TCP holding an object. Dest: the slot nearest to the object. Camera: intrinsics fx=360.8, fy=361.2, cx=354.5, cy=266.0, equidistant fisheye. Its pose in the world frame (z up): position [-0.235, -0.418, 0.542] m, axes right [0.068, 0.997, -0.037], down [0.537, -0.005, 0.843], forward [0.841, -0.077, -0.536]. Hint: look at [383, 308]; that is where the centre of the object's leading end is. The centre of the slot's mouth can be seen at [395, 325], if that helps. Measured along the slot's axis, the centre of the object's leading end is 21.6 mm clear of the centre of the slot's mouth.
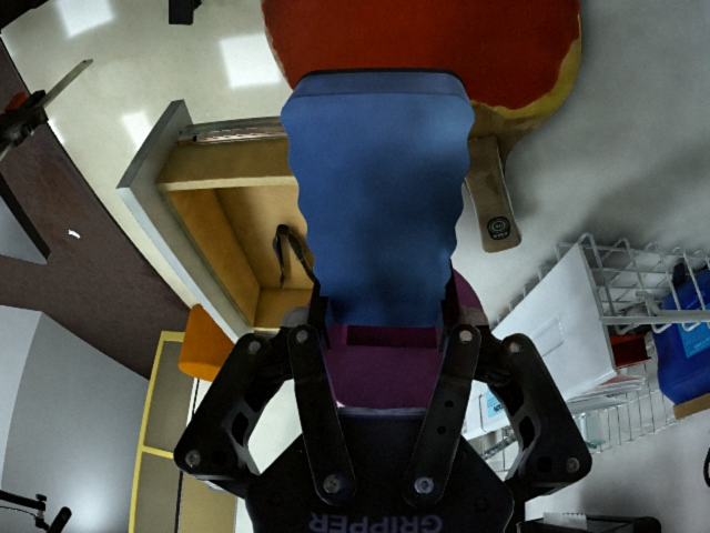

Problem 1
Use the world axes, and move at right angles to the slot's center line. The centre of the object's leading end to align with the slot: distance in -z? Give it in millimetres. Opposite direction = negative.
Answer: 0
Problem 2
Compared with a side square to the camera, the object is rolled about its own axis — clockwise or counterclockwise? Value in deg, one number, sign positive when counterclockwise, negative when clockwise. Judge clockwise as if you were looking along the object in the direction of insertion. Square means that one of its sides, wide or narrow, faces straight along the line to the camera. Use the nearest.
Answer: -4
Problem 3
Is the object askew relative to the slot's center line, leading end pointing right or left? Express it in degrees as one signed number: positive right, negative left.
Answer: 1
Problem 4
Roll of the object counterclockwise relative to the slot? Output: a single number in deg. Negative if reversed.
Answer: 0
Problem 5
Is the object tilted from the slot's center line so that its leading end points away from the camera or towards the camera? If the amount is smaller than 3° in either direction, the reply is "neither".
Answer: towards
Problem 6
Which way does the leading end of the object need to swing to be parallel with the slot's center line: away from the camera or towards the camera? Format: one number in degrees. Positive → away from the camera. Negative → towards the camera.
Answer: 9
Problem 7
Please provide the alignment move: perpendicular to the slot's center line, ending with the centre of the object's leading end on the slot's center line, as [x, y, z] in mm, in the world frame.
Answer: [0.0, 6.0, -0.4]
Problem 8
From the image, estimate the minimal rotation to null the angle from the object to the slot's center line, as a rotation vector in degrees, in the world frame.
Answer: [0, 9, -1]
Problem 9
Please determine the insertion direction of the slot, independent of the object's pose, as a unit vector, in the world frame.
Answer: [1.00, 0.00, 0.00]
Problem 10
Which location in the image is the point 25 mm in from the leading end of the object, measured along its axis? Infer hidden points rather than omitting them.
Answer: [383, 273]
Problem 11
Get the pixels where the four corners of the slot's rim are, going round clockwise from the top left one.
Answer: [344, 302], [447, 306], [448, 348], [340, 344]
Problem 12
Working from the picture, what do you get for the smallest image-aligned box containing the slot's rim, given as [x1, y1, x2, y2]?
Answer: [340, 302, 448, 348]
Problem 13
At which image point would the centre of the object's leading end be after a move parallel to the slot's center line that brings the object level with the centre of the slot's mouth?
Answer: [383, 326]
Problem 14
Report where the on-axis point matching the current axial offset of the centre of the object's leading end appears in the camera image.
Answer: [396, 307]
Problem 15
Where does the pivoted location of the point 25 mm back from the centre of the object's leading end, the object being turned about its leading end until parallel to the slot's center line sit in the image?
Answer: [384, 281]
